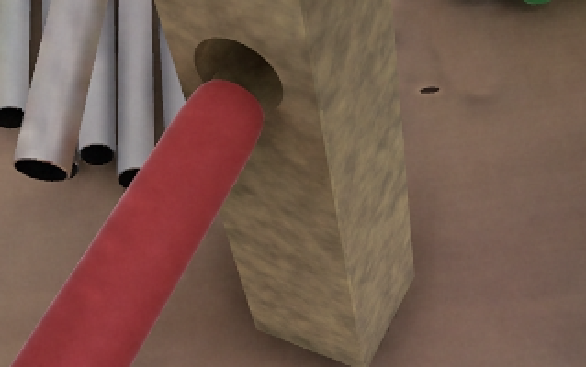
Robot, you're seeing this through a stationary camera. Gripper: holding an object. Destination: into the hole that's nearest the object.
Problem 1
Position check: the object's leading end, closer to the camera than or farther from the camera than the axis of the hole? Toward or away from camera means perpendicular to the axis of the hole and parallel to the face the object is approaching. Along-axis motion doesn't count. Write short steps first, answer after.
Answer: Leading end at (232, 103), hole at (237, 76)
Gap along the axis ≈ 1.2 mm
Pushed straight in, it lands at (236, 98)
Its miss has a component of 19.0 px farther from the camera
Scale that way ≈ 3.62 px/mm
Offset = 19.0 / 3.62 = 5.2 mm
So: Farther
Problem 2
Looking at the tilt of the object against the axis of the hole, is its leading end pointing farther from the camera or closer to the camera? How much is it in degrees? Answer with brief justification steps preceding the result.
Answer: If it were straight, the object would be seen about 56° from end-on
It's seen about 55° from end-on
Its tail end leans 56 - 55 = 1° closer to the camera, so its leading end points farther from the camera
So: 1 degree farther
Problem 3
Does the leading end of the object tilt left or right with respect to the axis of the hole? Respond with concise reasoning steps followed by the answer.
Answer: Leading end at (232, 103)
30 mm back along its center line: (143, 249)
If it were straight, that would be at (133, 245)
The difference has a component of 10.4 px right
At about 6.94 px/mm, that's 10.4 / 6.94 = 1.5 mm
Its tail end leans asin(1.5 / 30) = 3° that way, so its leading end points left
So: Left
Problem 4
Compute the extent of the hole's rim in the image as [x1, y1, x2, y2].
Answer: [193, 37, 283, 113]
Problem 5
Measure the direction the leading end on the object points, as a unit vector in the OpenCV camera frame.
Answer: [0.46, -0.73, 0.50]
